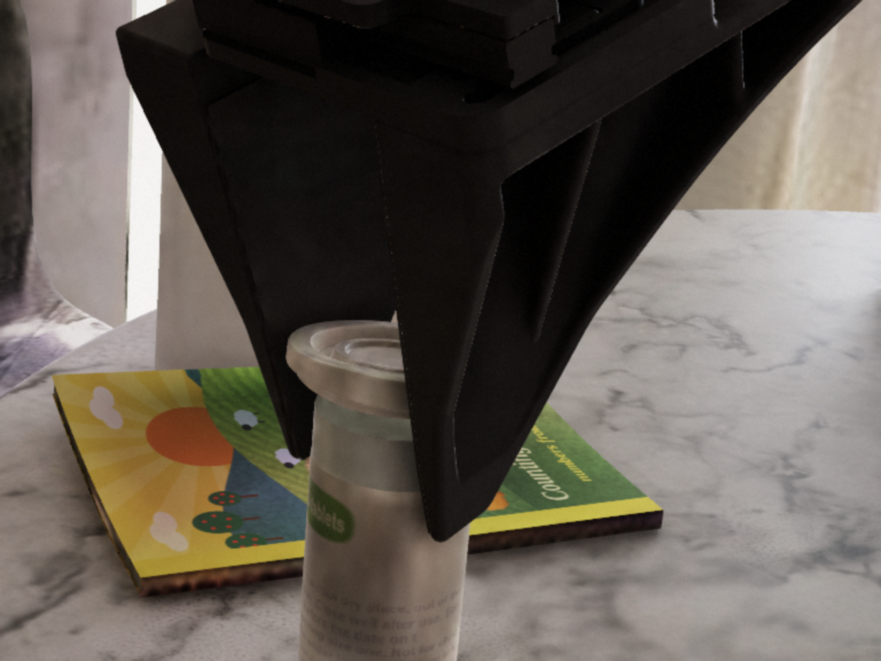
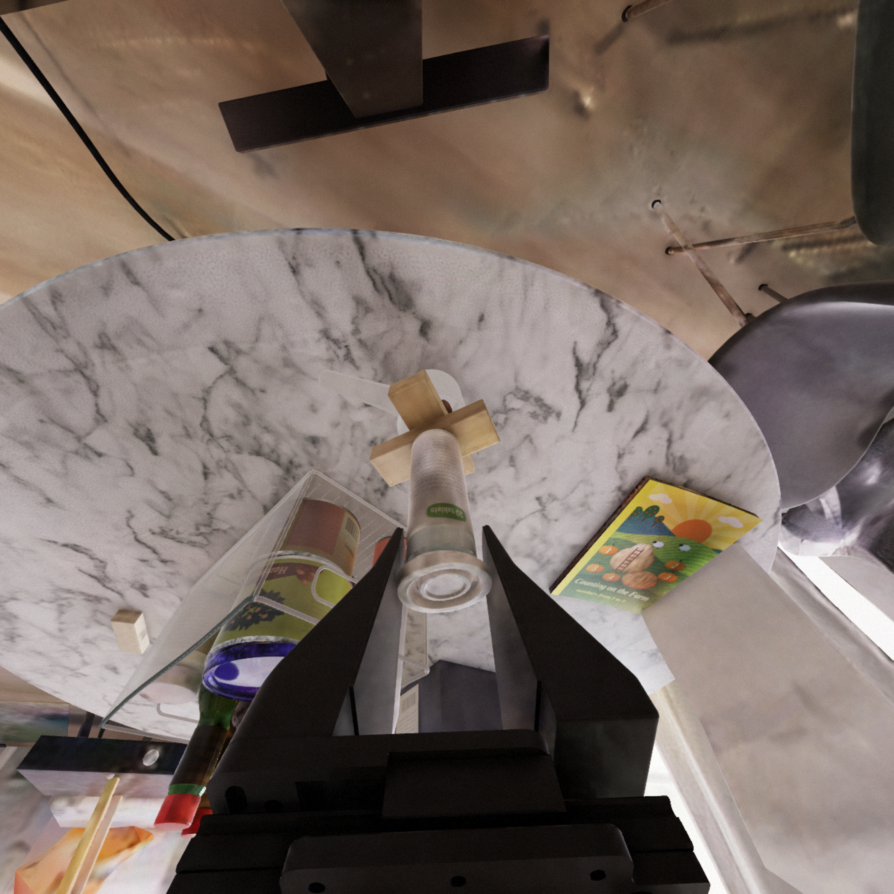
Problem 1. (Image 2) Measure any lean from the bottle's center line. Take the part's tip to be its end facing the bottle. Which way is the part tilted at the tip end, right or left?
Right

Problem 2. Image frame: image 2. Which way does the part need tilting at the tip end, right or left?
Left

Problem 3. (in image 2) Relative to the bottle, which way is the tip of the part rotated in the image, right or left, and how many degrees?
Right, 2 degrees

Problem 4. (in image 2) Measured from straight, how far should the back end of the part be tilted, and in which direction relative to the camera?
3°, toward the camera

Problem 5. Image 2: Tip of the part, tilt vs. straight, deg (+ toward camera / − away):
3°

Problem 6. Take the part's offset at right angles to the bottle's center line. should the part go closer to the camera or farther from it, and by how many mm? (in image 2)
farther from the camera, 2.1 mm
